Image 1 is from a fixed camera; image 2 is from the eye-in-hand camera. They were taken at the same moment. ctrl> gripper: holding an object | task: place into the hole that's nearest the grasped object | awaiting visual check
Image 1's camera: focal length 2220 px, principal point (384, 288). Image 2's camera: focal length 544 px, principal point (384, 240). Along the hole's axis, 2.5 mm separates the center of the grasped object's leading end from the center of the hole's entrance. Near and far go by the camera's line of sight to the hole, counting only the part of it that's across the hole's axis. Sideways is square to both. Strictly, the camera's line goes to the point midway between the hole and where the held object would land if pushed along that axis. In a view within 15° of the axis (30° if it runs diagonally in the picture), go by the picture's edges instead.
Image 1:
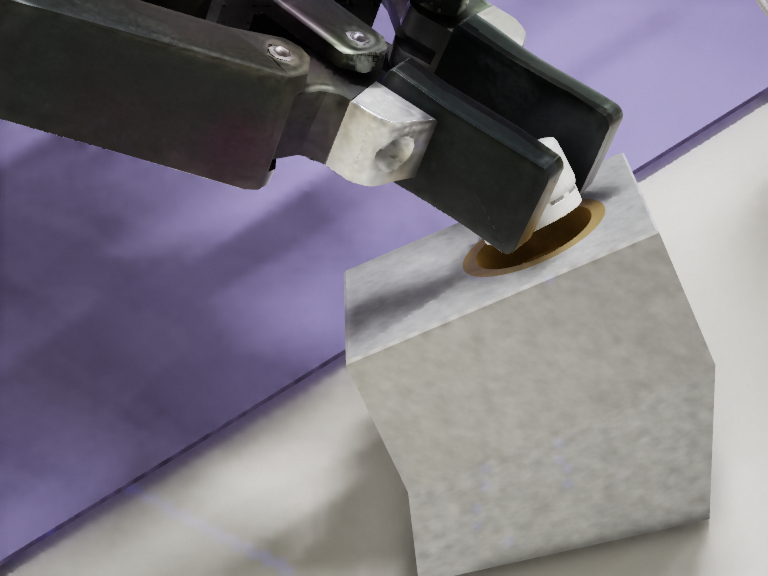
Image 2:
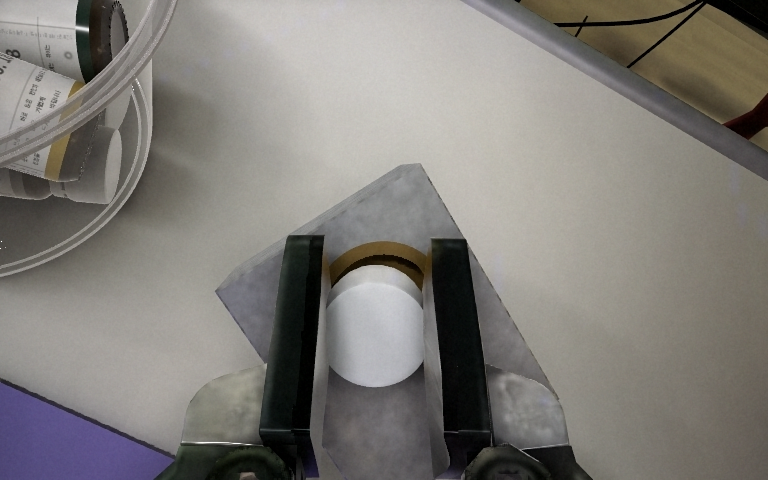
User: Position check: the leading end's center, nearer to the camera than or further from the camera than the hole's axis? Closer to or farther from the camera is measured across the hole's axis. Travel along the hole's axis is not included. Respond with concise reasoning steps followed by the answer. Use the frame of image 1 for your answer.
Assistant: Image 1: leading end at (533, 221), hole at (533, 237)
Image 2: leading end at (376, 311), hole at (382, 310)
Let g be the gap along the axis, d the offset away from image 1's camera, and s the offset to the right in image 1
s ≈ 1.3 mm
In image 1 it looks 2.7 mm out along the axis: 0.94 g + 0.33 d = 2.7
In image 2 it looks -1.4 mm across the axis (right is positive): -0.98 d - 0.18 s = -1.4
Solving: g = 2.5 mm, d = 1.2 mm
Final answer: Further

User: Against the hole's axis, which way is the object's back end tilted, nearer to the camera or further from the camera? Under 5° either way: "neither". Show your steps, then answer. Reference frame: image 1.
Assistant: Leading end at (533, 221)
10 mm back along its center line: (512, 175)
If it were straight, that would be at (514, 177)
The difference has a component of 2.5 px further from the camera
At about 1.56 px/mm, that's 2.5 / 1.56 = 1.6 mm
Its back end leans asin(1.6 / 10) = 9° that way, so its leading end points nearer to the camera
Final answer: Further
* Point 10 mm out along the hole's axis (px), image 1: (513, 192)
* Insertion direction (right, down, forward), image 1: [0.41, 0.85, 0.32]
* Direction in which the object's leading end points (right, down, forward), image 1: [0.42, 0.89, 0.17]
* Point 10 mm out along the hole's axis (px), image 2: (388, 322)
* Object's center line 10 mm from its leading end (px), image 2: (375, 329)
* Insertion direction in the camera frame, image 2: [-0.12, -0.12, 0.99]
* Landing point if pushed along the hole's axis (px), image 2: (374, 308)
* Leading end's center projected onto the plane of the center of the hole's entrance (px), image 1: (538, 232)

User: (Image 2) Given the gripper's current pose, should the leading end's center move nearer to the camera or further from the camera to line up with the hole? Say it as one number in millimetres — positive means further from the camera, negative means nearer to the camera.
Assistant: 1.1
